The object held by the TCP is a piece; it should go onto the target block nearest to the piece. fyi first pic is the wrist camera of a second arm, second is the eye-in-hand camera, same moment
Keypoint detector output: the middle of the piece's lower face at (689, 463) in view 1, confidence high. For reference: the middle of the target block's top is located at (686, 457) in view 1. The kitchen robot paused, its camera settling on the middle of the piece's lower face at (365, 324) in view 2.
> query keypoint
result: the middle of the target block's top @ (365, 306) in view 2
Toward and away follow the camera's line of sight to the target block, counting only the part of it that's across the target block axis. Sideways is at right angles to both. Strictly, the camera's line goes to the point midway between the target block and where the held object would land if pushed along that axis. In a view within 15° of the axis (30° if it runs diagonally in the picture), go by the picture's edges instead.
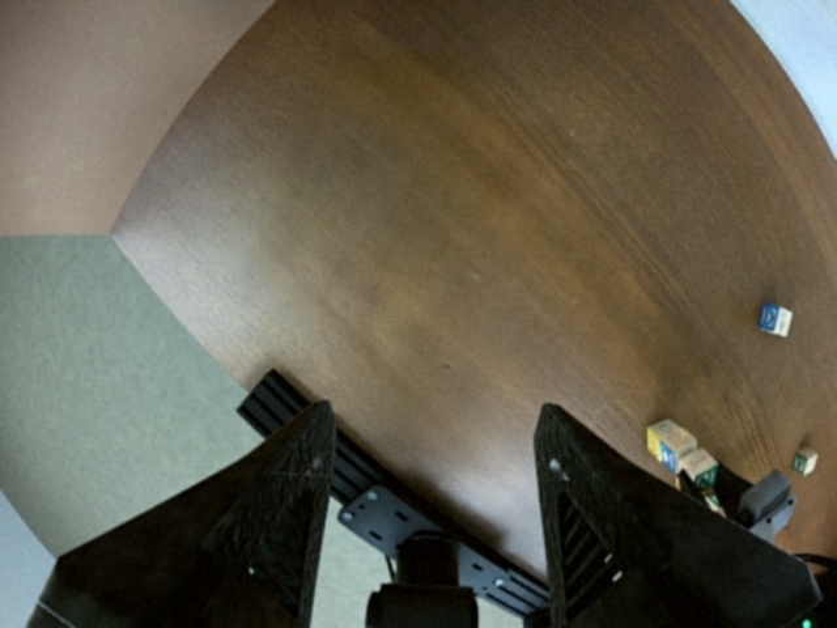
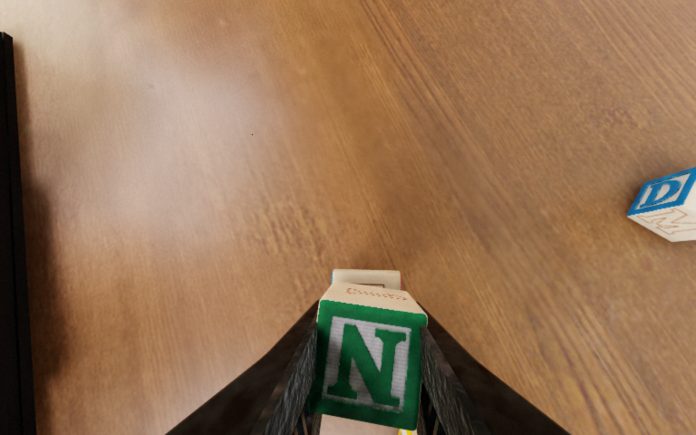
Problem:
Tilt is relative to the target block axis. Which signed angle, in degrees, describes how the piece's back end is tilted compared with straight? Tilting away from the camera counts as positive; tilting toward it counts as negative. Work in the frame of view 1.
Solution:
+6°

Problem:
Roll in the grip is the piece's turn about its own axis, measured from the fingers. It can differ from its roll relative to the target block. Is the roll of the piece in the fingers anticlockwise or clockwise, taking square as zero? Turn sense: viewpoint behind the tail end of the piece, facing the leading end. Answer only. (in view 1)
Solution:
Clockwise

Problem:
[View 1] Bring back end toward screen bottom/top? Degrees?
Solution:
Toward screen top, 3°

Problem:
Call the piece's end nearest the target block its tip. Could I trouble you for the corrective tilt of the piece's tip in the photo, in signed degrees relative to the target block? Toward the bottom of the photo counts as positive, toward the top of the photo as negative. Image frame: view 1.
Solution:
+3°

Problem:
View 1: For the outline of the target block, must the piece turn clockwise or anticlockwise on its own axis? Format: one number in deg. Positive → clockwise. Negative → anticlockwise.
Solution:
-6

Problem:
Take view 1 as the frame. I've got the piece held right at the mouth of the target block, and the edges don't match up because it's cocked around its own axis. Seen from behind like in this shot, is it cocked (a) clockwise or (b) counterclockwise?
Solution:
a

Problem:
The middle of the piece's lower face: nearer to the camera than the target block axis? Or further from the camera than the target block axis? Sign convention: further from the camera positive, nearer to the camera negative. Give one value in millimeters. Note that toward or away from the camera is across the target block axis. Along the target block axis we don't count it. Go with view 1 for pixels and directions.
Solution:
5

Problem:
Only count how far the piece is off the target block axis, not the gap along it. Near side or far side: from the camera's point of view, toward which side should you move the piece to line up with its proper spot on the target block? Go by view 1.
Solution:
Near side

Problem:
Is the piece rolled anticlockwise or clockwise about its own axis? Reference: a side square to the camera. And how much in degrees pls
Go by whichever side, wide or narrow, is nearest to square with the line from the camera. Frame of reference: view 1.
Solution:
Clockwise, 34°
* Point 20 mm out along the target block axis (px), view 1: (697, 466)
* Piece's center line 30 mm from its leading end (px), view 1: (705, 481)
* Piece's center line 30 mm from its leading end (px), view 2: (366, 363)
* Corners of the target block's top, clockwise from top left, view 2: (331, 269), (401, 270), (403, 348), (328, 344)
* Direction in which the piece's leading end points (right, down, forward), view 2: [0.07, 0.10, 0.99]
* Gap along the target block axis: 5 mm
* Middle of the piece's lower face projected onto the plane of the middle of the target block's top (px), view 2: (365, 321)
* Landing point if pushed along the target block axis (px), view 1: (686, 461)

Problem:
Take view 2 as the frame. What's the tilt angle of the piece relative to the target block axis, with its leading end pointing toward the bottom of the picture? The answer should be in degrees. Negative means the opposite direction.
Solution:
-7
